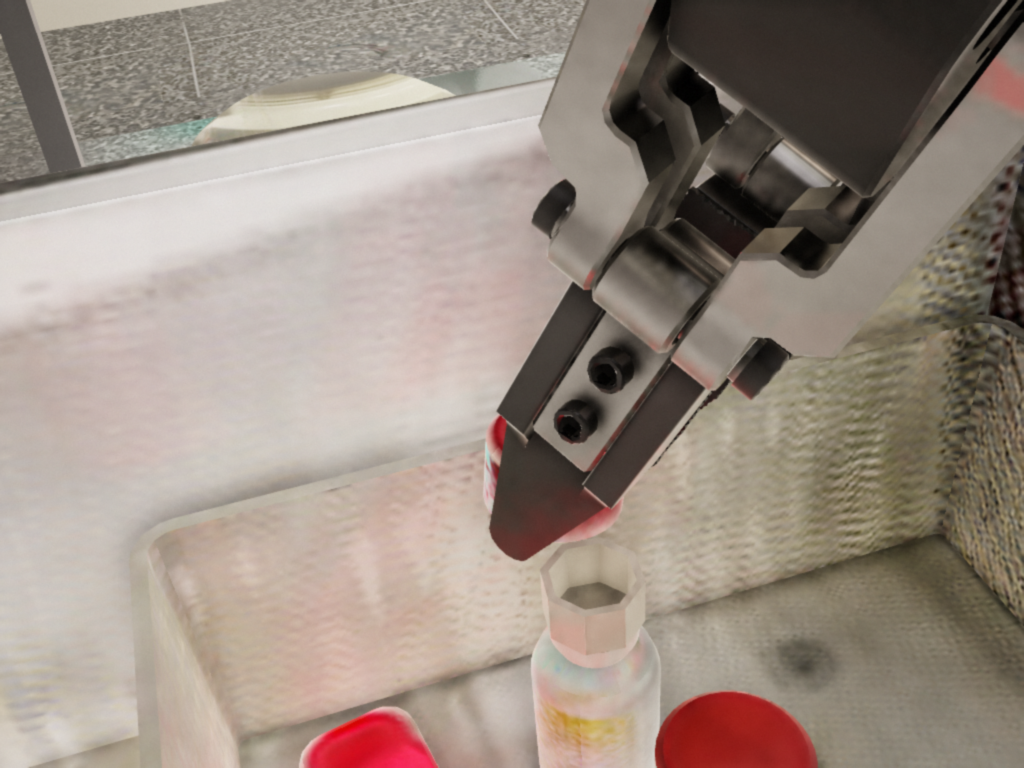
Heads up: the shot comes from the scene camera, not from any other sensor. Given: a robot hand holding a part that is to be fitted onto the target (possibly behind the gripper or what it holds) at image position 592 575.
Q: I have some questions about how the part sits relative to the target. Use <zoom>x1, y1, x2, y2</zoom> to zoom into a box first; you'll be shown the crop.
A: <zoom>420, 430, 700, 710</zoom>
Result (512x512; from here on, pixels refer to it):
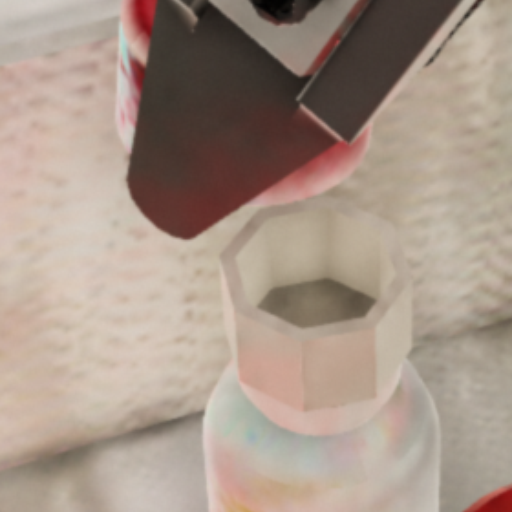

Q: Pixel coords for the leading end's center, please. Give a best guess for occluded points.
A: (242, 124)

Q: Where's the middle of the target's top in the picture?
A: (315, 265)

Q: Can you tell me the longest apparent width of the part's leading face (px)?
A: 255 px

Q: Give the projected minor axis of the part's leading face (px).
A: 161 px

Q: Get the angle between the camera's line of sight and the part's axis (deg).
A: 51°

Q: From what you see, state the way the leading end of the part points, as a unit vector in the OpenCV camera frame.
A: [-0.06, 0.83, 0.55]

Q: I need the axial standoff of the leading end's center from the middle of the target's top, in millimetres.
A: 14 mm

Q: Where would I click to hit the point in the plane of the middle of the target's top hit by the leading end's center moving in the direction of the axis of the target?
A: (249, 233)

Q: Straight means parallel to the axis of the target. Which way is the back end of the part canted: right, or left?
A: It's canted right.

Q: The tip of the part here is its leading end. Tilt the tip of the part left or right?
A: Right

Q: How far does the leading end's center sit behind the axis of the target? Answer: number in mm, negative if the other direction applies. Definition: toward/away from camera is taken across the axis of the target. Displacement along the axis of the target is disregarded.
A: 4

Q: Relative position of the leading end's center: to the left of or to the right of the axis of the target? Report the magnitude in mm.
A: Left, 6 mm

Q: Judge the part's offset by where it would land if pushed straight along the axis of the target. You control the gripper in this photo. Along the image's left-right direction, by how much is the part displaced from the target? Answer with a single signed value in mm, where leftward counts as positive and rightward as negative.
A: +6 mm

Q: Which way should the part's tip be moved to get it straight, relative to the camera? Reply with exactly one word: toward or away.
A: away

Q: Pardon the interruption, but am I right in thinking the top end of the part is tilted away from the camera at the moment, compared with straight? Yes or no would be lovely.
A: Yes
